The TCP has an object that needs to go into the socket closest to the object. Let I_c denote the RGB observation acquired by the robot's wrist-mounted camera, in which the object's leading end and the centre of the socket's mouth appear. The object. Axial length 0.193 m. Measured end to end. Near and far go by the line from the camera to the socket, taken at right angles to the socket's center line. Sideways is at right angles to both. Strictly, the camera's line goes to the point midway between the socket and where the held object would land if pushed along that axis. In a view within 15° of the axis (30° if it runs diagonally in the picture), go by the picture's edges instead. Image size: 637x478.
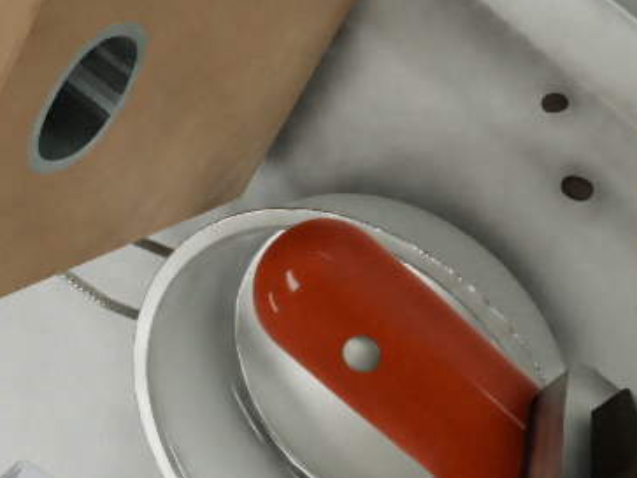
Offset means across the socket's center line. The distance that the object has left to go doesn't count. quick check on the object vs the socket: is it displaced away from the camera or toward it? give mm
away from the camera, 4.2 mm

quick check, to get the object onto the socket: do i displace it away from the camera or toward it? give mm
toward the camera, 4.2 mm

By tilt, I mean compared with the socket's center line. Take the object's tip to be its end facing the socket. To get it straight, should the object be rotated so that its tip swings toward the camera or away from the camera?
Away from the camera

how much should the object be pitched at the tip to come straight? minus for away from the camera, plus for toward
-11°

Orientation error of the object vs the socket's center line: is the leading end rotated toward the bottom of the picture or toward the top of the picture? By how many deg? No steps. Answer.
3° up

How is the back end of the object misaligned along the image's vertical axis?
Tilted down
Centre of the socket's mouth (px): [89, 99]
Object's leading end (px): [270, 243]
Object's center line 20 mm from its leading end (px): [392, 349]
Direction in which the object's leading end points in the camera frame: [-0.76, -0.65, 0.02]
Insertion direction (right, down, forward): [-0.81, -0.56, 0.20]
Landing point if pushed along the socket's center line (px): [100, 111]
